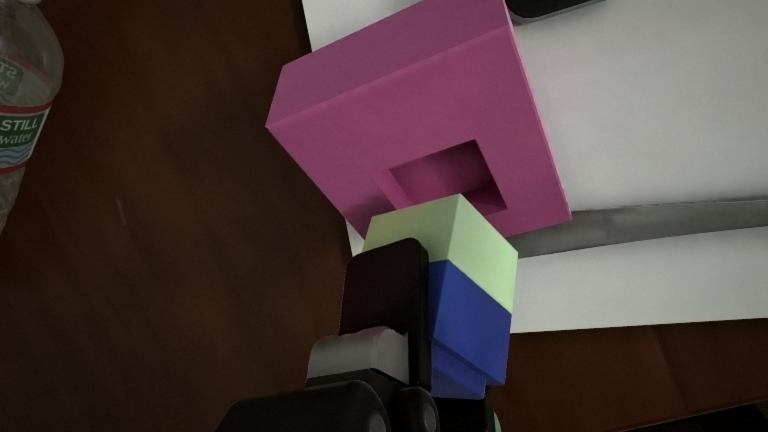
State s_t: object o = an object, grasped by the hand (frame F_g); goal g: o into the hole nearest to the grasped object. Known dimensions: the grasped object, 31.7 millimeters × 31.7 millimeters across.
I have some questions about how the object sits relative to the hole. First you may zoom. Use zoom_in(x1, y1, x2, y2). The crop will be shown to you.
zoom_in(280, 40, 610, 370)
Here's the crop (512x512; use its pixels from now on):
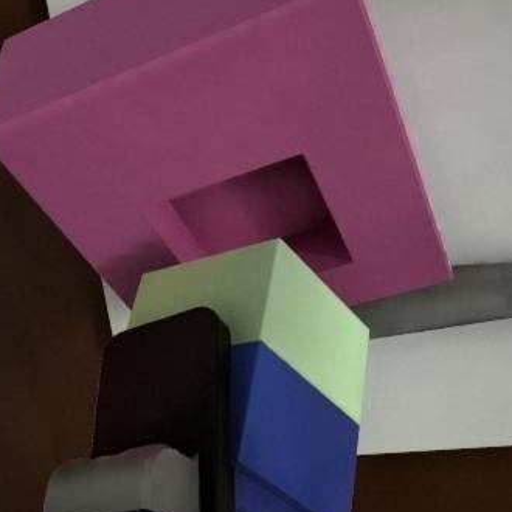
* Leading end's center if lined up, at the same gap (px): (254, 291)
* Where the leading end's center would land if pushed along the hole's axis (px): (251, 246)
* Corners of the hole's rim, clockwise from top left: (140, 208), (302, 153), (353, 262), (209, 302)
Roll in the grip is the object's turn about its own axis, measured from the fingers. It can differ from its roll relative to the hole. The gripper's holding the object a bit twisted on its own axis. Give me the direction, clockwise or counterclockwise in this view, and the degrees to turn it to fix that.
Clockwise, 9°
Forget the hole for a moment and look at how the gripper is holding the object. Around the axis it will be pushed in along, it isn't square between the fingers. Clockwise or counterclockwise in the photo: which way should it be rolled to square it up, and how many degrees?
clockwise, 9 degrees
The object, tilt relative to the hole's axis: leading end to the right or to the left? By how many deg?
Right, 13°
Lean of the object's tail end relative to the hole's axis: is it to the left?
Yes
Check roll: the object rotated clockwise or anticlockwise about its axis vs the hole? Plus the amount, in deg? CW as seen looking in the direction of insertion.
Anticlockwise, 12°
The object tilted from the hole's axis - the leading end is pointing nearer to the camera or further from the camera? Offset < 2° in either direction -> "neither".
Nearer
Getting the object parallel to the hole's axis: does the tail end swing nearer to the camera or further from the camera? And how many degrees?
Nearer, 6°
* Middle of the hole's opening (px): (250, 236)
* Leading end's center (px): (255, 301)
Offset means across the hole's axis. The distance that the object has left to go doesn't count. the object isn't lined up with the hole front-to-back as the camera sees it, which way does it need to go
forward, toward the camera
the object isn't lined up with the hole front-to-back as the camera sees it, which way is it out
back, away from the camera
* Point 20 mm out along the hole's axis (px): (255, 316)
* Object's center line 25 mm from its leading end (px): (231, 422)
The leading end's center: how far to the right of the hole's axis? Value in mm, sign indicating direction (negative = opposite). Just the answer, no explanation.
0.1
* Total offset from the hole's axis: 3.0 mm
